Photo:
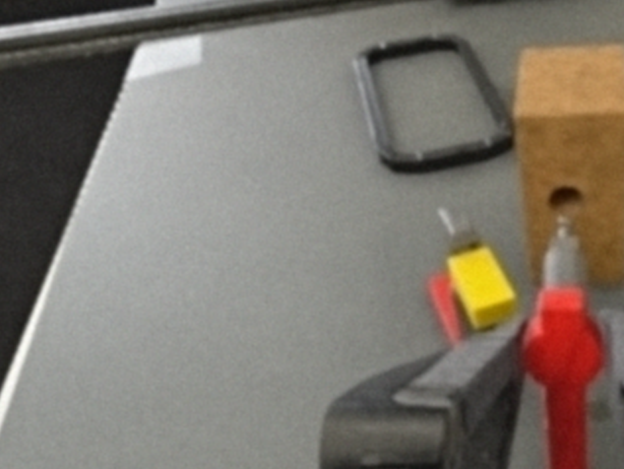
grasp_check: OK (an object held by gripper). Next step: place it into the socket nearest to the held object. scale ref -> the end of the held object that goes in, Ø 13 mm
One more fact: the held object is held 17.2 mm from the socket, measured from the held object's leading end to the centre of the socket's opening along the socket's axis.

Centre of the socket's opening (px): (566, 201)
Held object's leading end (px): (565, 226)
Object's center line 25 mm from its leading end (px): (564, 262)
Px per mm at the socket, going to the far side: 2.2
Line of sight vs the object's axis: 27 degrees
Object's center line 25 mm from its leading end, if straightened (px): (565, 275)
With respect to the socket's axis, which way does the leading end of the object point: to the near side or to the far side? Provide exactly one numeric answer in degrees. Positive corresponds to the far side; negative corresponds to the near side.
12
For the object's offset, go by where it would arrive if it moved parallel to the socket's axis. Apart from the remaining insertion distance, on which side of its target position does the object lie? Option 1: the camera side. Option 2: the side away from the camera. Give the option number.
1
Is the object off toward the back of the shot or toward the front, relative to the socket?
Toward the front
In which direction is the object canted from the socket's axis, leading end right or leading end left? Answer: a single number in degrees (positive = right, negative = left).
0
